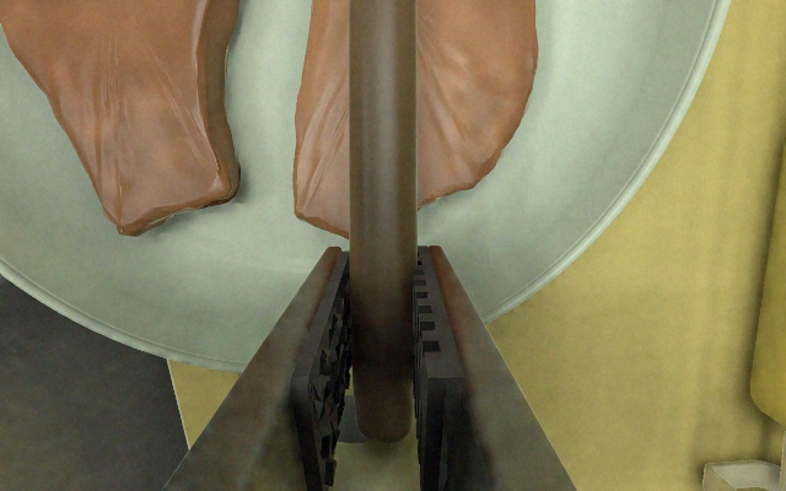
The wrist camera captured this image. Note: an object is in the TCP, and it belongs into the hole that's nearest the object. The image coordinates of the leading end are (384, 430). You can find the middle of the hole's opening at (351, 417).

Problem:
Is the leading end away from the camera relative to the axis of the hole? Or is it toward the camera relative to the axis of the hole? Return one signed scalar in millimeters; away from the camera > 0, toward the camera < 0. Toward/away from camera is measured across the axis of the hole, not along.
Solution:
-5.3
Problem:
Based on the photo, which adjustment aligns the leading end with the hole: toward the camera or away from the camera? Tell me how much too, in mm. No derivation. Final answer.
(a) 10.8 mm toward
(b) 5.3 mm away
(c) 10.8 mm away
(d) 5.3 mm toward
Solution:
b
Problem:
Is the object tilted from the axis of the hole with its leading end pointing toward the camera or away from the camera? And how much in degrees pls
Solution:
away, 4°
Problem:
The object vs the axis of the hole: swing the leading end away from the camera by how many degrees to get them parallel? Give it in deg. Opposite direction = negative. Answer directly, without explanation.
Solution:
-4
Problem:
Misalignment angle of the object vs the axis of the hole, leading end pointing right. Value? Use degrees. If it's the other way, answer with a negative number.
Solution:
1
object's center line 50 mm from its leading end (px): (383, 220)
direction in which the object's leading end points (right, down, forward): [0.00, 0.96, 0.26]
